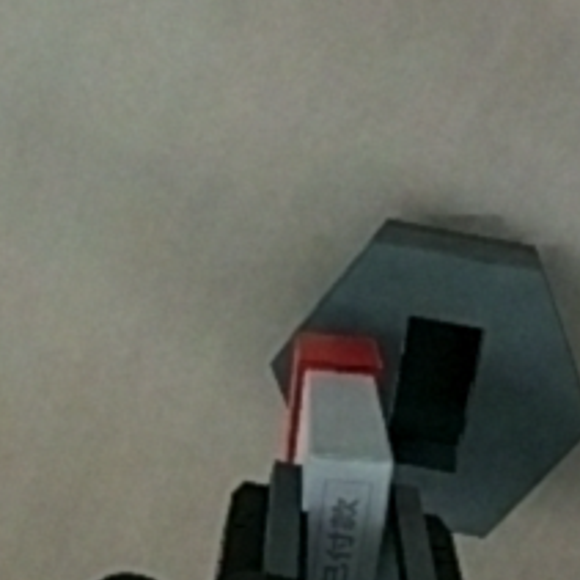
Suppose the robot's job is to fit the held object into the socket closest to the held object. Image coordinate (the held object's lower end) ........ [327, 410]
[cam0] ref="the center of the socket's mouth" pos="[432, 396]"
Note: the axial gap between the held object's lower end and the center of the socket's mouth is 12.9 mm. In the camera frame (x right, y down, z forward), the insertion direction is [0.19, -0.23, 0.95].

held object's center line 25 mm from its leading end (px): [331, 452]
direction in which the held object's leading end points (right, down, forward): [0.00, -0.27, 0.96]
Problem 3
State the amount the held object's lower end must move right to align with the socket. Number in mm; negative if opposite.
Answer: 23.7
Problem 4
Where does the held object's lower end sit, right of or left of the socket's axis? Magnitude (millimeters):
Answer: 23.7 mm left
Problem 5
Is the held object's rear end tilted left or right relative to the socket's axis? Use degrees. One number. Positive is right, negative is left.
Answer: 10.8
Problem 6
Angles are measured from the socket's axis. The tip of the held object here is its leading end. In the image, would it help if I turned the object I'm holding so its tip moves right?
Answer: Yes
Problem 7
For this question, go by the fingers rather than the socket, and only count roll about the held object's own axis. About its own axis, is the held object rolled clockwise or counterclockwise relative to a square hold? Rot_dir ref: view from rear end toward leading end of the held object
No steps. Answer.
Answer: counterclockwise
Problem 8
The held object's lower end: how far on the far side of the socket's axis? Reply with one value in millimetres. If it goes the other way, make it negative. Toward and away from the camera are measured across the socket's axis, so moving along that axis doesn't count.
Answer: 6.8
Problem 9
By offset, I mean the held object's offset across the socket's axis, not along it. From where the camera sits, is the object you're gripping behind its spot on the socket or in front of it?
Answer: Behind
